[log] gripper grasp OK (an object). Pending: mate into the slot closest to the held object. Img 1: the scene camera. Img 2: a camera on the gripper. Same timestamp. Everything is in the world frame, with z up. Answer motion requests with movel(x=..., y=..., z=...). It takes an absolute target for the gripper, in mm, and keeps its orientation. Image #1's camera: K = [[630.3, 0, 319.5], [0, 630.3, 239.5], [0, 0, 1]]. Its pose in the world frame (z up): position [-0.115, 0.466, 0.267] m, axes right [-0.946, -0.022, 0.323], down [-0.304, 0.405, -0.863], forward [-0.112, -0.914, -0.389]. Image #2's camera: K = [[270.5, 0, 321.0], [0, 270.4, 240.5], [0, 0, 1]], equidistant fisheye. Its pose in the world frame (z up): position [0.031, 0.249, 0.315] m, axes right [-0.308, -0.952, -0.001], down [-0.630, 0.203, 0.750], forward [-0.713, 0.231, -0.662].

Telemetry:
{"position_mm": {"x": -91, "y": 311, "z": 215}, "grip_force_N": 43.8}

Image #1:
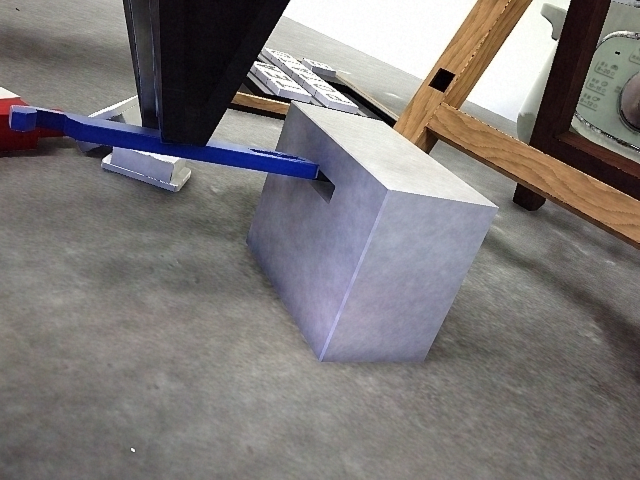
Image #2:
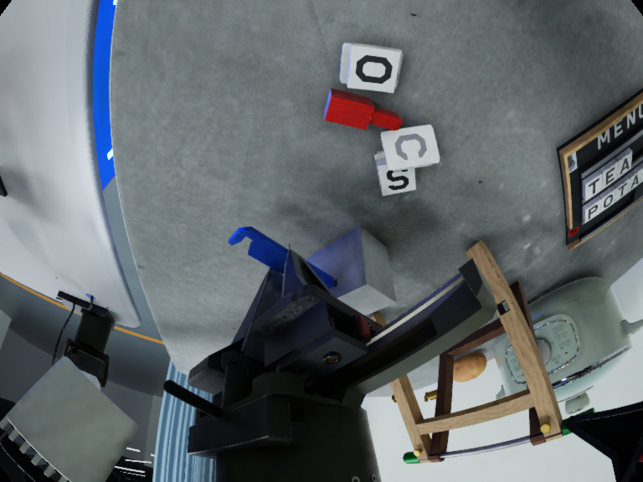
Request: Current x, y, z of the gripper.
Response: {"x": -91, "y": 311, "z": 215}
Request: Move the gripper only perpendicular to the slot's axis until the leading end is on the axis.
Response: movel(x=-92, y=314, z=212)
